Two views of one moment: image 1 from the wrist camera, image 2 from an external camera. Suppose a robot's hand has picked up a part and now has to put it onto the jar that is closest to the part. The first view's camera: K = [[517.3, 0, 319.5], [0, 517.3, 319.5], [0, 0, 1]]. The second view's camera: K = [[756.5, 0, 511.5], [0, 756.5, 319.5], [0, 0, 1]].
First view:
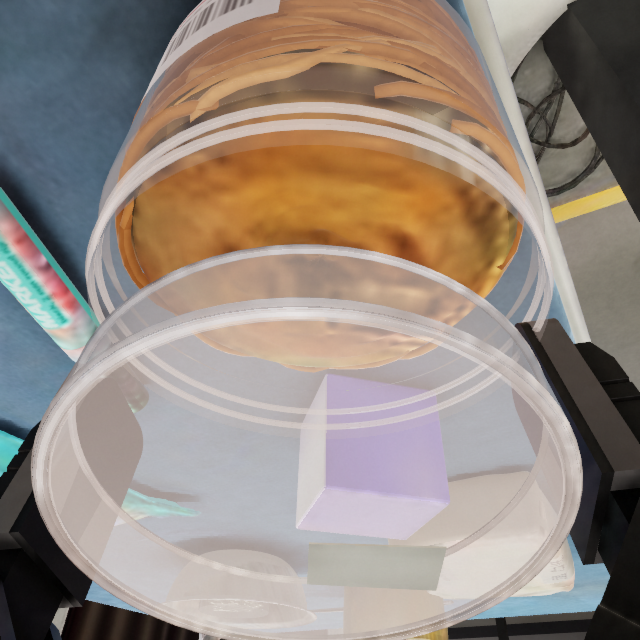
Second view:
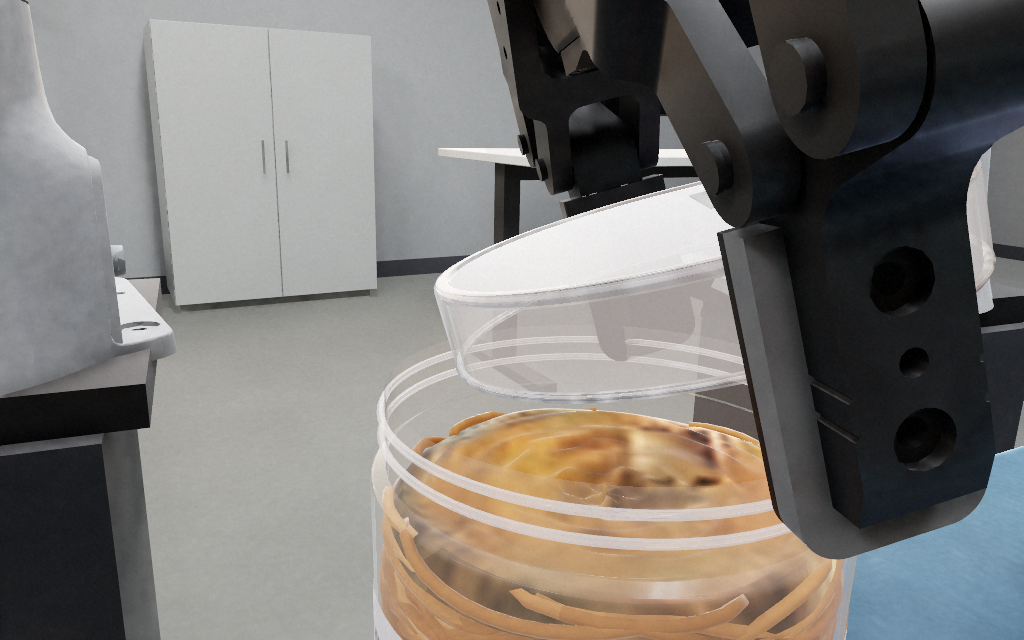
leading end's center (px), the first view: (309, 454)
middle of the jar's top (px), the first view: (318, 327)
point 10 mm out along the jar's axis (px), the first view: (316, 374)
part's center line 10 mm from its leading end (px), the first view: (307, 502)
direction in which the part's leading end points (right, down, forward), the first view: [0.01, -0.57, 0.82]
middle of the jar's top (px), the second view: (611, 398)
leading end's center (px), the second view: (699, 299)
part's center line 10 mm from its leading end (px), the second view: (686, 241)
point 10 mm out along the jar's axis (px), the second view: (614, 342)
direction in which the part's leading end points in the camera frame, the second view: [0.26, 0.94, 0.22]
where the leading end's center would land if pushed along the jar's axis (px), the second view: (690, 403)
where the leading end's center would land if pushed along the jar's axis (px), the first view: (312, 368)
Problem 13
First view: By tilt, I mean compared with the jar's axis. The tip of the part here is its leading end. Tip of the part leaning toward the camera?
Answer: No
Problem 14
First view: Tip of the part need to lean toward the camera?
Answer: Yes
